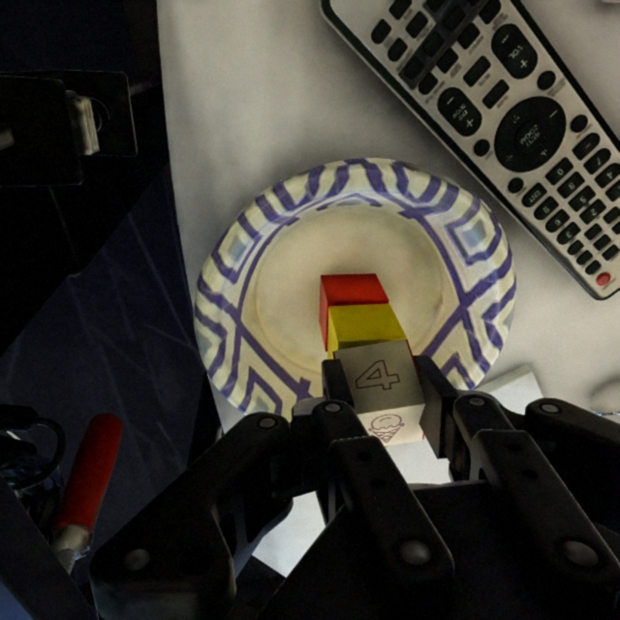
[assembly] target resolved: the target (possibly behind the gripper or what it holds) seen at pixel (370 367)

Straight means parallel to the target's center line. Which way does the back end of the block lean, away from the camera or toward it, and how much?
Away from the camera, 15 degrees.

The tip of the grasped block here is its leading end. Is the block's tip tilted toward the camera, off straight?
Yes.

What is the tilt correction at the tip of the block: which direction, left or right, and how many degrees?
Left, 5°

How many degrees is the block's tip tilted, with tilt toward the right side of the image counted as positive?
5°

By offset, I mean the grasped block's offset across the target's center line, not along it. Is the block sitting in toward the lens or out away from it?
in

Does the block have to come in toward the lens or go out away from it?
out

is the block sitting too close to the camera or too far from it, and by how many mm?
too close to the camera, 6 mm

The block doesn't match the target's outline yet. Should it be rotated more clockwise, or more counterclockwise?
It should be rotated more clockwise.

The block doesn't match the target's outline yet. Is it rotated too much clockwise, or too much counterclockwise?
It's rotated too much counterclockwise.

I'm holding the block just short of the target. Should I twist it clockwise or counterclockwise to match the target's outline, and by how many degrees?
Clockwise, 9 degrees.

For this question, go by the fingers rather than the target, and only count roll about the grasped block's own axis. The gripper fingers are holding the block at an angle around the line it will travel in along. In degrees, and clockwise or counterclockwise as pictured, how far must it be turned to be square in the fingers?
8 degrees, clockwise

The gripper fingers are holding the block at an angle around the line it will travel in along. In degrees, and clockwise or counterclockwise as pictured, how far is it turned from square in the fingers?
8 degrees, counterclockwise
